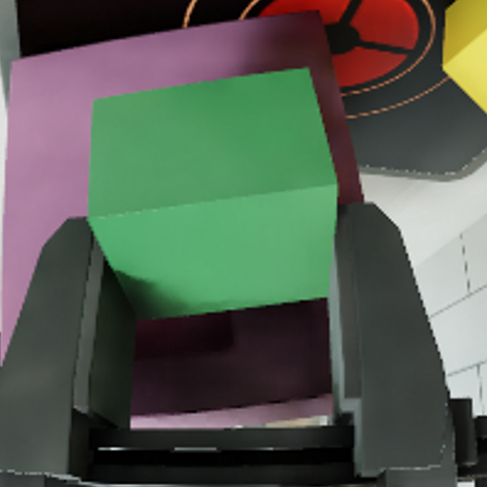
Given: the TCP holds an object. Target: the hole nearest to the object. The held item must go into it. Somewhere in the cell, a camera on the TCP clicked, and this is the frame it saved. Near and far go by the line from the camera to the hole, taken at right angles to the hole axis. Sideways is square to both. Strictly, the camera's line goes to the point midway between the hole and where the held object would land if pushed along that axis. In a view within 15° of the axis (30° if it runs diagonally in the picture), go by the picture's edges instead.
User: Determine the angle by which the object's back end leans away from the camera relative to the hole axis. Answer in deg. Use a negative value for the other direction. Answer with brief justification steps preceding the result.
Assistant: Leading end at (228, 253)
30 mm back along its center line: (210, 162)
If it were straight, that would be at (211, 189)
The difference has a component of 26.3 px away from the camera
At about 5.33 px/mm, that's 26.3 / 5.33 = 4.9 mm
Its back end leans asin(4.9 / 30) = 9° that way, so its leading end points toward the camera
=> 9

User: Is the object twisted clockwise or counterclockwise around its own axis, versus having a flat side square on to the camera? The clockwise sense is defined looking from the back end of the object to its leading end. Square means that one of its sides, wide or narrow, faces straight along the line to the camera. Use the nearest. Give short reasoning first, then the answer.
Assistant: Across its leading end, its midline runs from (137, 265) to (320, 241)
Square to the camera, that would run from (138, 271) to (318, 235)
So it's rolled about 4° clockwise
=> clockwise

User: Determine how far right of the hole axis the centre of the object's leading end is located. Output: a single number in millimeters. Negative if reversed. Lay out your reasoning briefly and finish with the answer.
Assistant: Leading end at (228, 253), hole at (136, 296)
Gap along the axis ≈ 15.5 mm
Pushed straight in, it lands at (234, 277)
Its miss has a component of 96.6 px right
Scale that way ≈ 4.35 px/mm
Offset = 96.6 / 4.35 = 22.2 mm
=> 22.2

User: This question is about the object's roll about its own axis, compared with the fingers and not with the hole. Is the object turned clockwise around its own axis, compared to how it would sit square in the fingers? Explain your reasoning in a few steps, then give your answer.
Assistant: Across its leading end, its midline runs from (137, 265) to (320, 241)
Square in the fingers, that would run from (138, 257) to (321, 249)
So it's rolled about 6° counterclockwise
=> no

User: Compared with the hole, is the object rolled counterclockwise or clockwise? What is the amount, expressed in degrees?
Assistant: 0°

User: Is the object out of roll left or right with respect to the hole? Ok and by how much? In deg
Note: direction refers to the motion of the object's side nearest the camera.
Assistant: 0°
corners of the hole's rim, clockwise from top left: (48, 247), (220, 223), (234, 349), (50, 369)
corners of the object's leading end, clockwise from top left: (136, 214), (309, 191), (330, 296), (139, 321)
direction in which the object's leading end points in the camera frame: [0.13, 0.52, 0.84]
